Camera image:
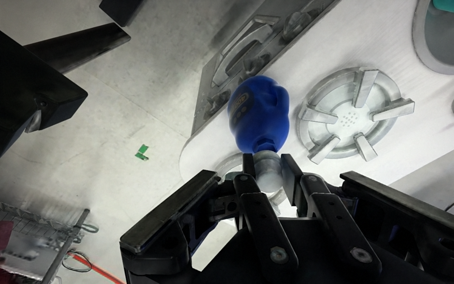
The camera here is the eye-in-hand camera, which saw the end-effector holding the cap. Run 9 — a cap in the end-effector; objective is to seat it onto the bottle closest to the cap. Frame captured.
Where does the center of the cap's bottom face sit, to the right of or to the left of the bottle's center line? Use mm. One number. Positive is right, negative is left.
-4
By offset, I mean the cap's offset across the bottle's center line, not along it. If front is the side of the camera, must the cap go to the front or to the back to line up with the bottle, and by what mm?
To the back, 6 mm.
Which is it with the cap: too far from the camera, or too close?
Too close to the camera, 6 mm.
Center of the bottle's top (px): (266, 151)
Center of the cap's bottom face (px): (265, 163)
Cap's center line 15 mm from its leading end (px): (268, 175)
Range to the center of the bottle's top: 19.7 cm
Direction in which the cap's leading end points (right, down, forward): [0.01, -0.48, 0.88]
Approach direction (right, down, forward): [-0.04, -0.56, 0.82]
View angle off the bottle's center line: 39°
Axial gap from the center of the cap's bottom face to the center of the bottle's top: 21 mm
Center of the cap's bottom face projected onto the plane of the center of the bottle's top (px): (260, 147)
